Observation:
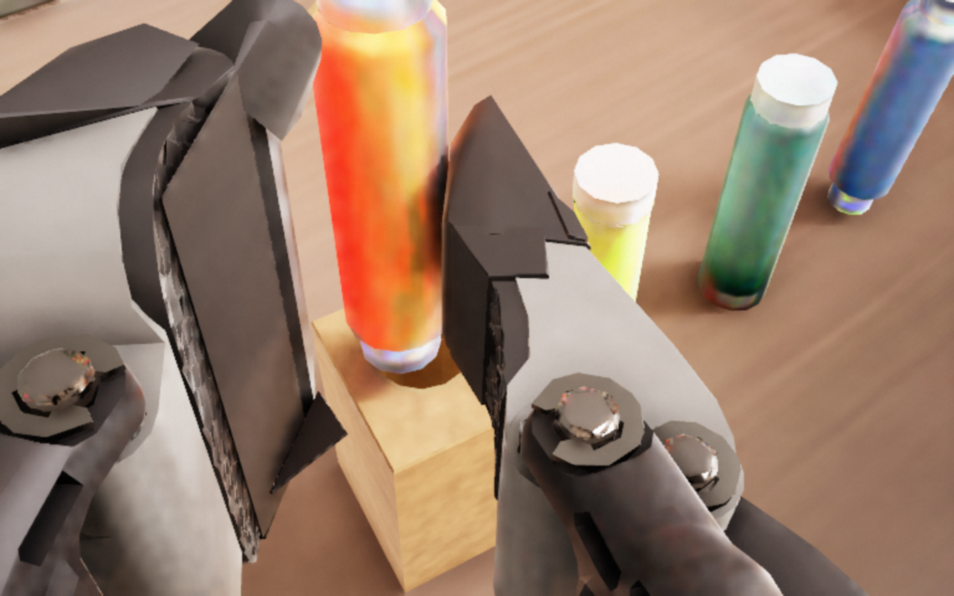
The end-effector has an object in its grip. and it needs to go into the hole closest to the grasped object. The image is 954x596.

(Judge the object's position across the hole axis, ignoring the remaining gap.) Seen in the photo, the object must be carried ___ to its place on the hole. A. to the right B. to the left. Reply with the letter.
A
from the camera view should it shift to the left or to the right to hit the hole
to the right
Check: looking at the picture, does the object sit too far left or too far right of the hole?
Too far left
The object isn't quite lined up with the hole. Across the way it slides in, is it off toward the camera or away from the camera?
toward
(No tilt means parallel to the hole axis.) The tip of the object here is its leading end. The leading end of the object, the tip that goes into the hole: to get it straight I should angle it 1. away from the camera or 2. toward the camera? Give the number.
1
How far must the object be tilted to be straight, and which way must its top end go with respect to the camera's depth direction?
5 degrees, top end toward the camera
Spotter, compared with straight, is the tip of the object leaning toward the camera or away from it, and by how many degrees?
Toward the camera, 5°
